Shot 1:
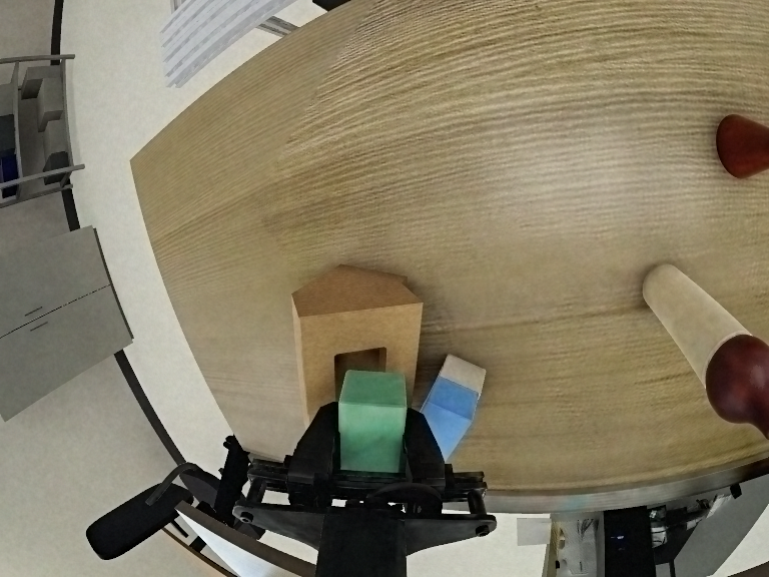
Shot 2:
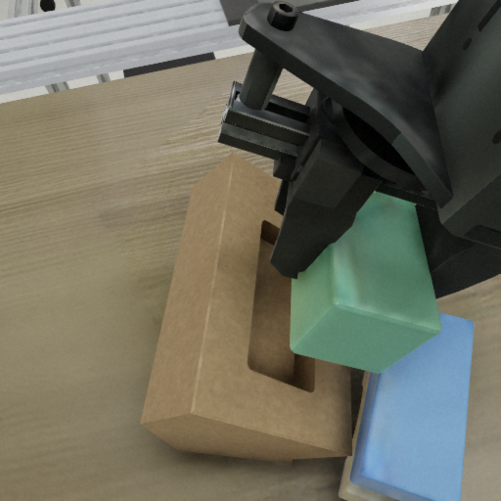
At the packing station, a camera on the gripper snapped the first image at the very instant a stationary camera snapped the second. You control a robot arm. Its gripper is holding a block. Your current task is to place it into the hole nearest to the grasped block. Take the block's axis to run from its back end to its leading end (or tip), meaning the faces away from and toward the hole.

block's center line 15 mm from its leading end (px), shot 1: [371, 434]
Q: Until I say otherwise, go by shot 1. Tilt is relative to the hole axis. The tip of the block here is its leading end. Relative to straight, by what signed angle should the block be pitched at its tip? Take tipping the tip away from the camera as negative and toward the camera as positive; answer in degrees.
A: +14°
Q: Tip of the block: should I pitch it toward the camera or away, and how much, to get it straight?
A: Toward, 14°
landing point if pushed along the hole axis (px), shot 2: [286, 301]
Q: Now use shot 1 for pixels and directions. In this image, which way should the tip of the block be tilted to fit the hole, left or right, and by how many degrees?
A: Left, 19 degrees
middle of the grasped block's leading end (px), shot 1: [373, 416]
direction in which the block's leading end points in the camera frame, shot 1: [0.02, -0.28, 0.96]
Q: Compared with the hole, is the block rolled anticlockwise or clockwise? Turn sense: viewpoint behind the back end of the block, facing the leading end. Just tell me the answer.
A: clockwise
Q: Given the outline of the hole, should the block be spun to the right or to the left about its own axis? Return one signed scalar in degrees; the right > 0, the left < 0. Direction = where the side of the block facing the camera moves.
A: -2
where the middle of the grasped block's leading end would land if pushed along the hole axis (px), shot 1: [360, 392]
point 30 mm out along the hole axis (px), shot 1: [378, 427]
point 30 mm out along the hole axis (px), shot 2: [351, 274]
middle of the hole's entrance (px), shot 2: [286, 301]
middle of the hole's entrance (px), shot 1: [360, 392]
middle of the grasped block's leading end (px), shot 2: [331, 282]
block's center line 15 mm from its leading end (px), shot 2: [353, 257]
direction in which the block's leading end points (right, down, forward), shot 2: [-0.30, 0.57, 0.76]
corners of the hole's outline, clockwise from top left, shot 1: [333, 354], [387, 346], [382, 423], [337, 432]
